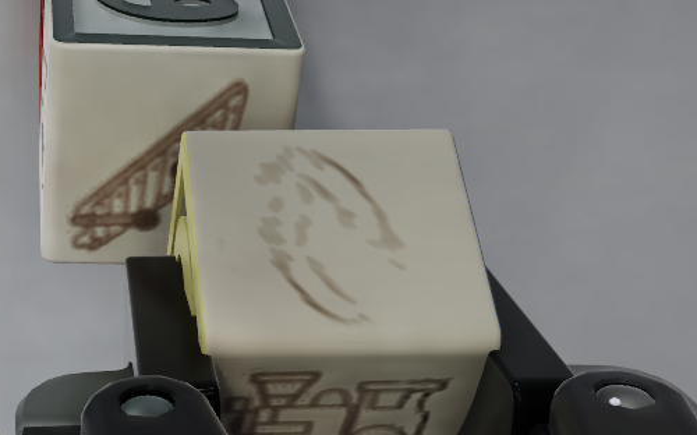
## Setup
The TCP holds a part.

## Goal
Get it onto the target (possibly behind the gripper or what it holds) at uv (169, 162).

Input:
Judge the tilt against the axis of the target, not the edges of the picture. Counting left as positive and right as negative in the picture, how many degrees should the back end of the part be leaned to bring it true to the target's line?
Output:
-5°
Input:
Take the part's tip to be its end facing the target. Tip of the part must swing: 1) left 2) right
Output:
1
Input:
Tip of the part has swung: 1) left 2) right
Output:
2
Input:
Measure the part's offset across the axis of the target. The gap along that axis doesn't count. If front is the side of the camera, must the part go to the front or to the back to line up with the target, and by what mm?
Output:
To the front, 5.5 mm.
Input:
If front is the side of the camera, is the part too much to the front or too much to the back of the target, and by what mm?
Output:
Too much to the back, 5.5 mm.
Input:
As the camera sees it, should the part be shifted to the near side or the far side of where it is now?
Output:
the near side
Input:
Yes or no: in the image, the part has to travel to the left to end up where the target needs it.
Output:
Yes
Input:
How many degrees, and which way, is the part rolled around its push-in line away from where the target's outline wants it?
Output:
2° counterclockwise.
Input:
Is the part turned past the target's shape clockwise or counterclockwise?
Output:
counterclockwise
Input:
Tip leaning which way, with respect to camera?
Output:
Toward the camera.
